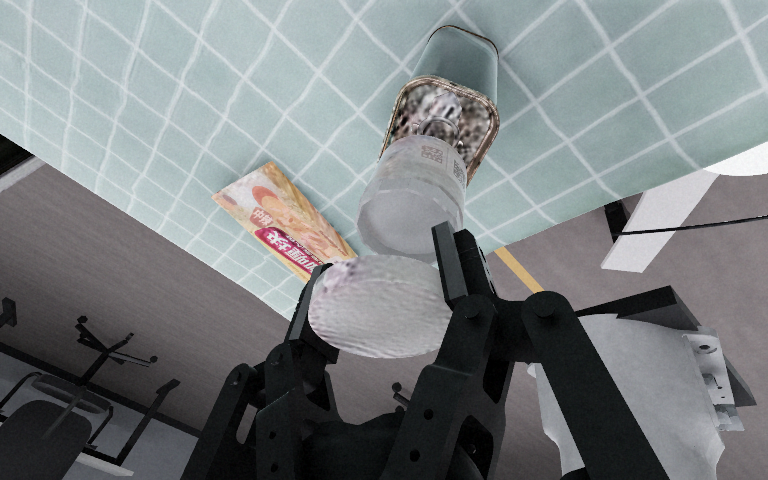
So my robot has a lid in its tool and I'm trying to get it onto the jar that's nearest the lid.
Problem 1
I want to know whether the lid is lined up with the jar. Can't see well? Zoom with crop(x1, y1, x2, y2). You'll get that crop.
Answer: crop(240, 110, 510, 380)
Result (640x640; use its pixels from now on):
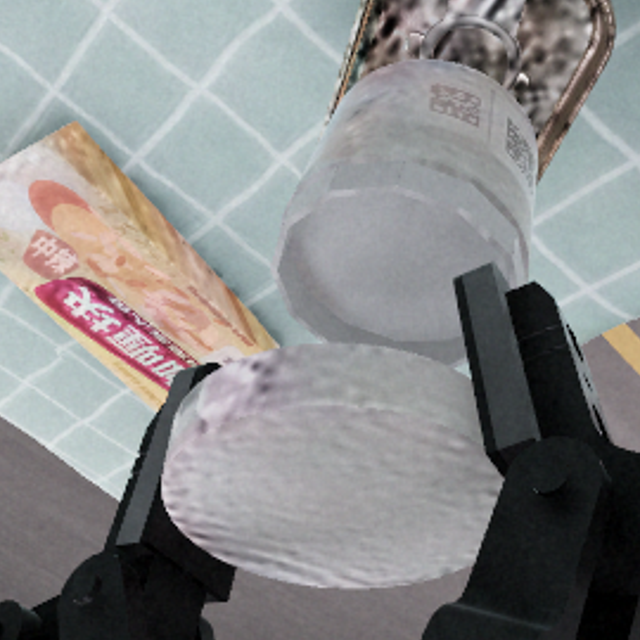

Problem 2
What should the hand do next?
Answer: Tilt the lid's tail end 11.3° to the left, pivoting on its leading end. Then guide it straight on.

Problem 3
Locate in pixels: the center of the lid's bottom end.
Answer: (343, 451)

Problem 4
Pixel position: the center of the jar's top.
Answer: (392, 288)

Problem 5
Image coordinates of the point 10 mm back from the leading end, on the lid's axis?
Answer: (340, 507)

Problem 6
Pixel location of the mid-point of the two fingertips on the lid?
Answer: (351, 358)

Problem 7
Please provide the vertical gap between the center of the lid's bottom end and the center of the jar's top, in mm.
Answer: 39 mm

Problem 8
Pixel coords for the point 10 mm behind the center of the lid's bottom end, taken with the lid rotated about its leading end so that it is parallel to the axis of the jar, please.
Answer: (327, 504)

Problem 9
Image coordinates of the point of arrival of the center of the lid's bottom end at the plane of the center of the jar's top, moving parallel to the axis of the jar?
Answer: (390, 286)

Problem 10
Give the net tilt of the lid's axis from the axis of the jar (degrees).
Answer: 11.3°
